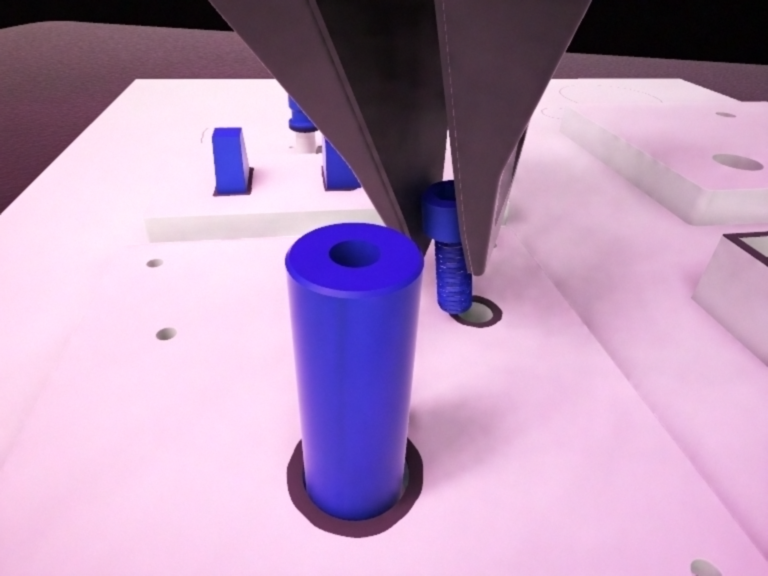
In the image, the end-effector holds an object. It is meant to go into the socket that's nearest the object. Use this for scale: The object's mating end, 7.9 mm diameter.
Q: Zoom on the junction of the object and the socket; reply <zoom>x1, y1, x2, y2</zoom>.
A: <zoom>370, 170, 580, 380</zoom>
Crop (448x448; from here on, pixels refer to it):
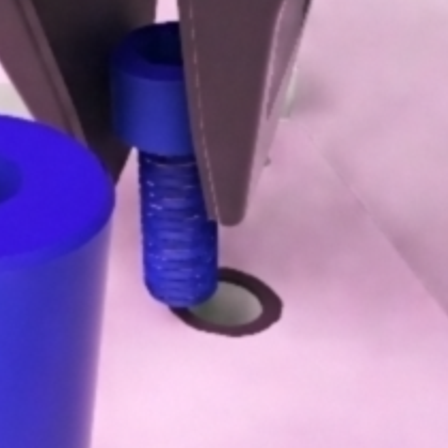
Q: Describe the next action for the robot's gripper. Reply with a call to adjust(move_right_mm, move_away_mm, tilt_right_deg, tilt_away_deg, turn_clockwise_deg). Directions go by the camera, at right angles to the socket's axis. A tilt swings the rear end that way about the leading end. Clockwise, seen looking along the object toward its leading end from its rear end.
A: adjust(4.7, 1.4, 7, 4, 0)
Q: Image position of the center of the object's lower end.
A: x=180, y=283
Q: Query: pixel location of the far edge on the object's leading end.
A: x=184, y=260
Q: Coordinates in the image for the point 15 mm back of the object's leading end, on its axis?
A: x=178, y=166
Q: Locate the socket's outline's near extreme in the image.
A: x=219, y=324
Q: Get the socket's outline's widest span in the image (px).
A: 80 px
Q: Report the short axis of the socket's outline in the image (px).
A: 48 px
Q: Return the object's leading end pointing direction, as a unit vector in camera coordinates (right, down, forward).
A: [0.10, 0.79, 0.60]
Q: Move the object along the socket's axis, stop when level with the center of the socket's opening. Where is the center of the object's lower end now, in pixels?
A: x=178, y=300
